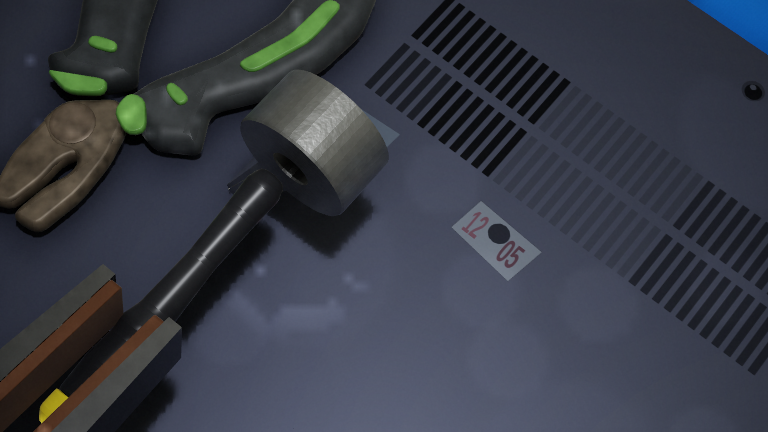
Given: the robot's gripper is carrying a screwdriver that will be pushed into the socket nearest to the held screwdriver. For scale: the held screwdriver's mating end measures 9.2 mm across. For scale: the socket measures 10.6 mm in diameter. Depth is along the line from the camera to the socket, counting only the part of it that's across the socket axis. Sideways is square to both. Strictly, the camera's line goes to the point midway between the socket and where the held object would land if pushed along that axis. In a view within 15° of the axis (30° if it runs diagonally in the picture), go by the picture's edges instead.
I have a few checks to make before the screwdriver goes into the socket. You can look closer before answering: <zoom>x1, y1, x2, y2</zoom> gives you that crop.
<zoom>190, 120, 350, 280</zoom>
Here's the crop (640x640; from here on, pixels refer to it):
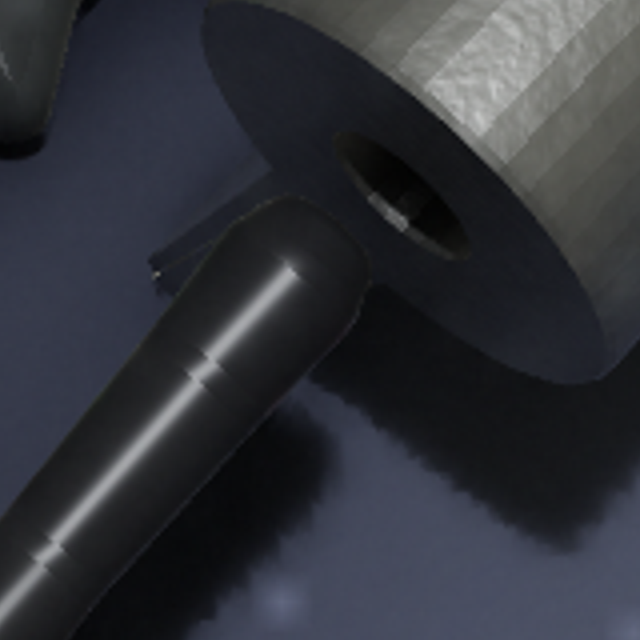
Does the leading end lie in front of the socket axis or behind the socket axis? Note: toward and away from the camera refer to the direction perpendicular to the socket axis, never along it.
behind
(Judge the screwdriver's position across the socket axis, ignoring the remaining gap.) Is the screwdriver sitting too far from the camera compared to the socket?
Yes
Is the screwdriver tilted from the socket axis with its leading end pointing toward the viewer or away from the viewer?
toward
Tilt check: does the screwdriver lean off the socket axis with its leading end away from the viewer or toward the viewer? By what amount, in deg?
toward, 5.1°
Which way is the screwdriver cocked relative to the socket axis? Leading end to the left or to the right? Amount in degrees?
left, 2.7°
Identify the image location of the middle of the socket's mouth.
(401, 196)
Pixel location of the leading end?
(339, 219)
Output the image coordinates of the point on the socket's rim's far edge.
(383, 215)
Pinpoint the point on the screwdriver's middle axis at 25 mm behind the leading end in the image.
(64, 540)
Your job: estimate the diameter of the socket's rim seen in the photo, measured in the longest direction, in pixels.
183 px
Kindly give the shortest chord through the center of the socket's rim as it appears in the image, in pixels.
55 px
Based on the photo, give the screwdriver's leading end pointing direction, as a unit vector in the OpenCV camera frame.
[0.62, -0.75, 0.23]
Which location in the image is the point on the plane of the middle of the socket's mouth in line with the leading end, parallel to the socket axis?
(367, 190)
